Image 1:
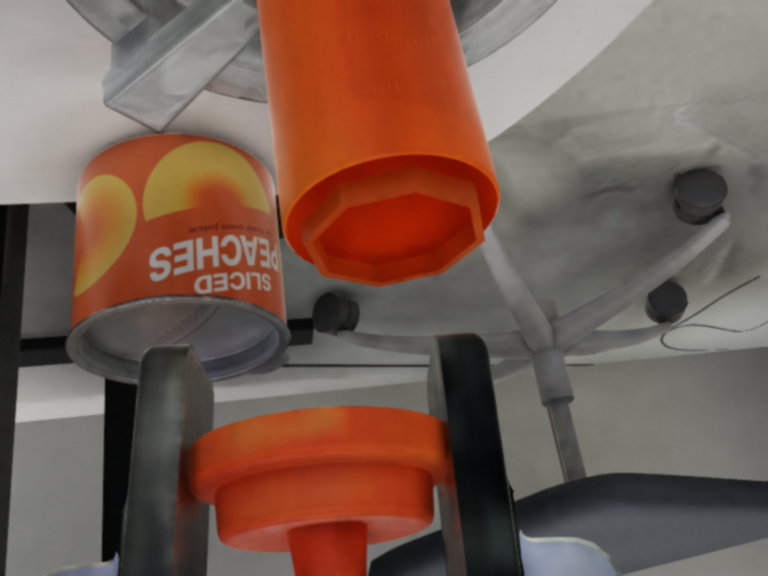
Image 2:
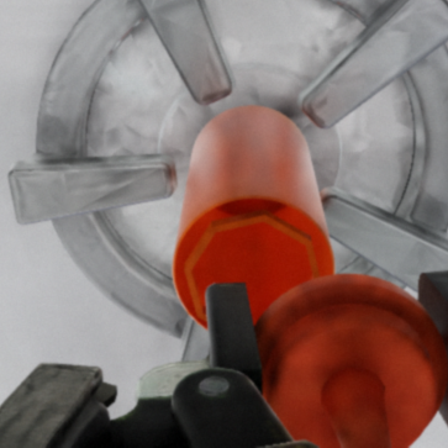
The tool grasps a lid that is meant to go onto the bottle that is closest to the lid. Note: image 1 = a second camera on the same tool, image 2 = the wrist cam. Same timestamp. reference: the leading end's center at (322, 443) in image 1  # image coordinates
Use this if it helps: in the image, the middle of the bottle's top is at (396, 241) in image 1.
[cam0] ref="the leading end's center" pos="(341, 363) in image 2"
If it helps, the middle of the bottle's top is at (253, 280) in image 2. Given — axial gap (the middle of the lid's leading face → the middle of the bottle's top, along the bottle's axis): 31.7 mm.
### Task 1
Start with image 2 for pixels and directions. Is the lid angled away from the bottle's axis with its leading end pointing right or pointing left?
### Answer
Left
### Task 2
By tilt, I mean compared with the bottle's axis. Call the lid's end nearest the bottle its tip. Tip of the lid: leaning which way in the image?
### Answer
Left
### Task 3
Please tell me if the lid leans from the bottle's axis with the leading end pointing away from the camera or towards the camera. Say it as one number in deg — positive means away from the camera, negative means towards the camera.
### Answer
2
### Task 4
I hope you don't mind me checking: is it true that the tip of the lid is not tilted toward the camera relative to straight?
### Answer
Yes
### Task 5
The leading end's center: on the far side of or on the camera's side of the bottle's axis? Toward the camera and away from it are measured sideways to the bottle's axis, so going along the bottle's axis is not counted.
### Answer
Far side
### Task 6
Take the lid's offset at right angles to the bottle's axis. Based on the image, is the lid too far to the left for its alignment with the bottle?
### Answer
No
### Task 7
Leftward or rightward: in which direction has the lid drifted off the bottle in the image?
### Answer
Rightward
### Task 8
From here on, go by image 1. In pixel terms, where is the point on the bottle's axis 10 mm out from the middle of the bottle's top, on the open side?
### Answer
(405, 297)
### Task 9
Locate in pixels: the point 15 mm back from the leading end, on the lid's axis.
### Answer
(327, 558)
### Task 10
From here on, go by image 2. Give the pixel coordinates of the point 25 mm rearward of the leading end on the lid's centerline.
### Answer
(371, 439)
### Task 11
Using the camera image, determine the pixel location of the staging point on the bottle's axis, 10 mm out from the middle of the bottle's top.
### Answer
(255, 300)
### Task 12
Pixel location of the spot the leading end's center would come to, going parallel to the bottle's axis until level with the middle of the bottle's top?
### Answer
(323, 288)
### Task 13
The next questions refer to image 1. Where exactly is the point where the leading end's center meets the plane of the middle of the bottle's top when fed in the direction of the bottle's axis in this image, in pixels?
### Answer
(301, 244)
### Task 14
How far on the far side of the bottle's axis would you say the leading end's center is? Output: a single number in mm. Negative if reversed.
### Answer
-3.1
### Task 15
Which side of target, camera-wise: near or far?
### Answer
Near.
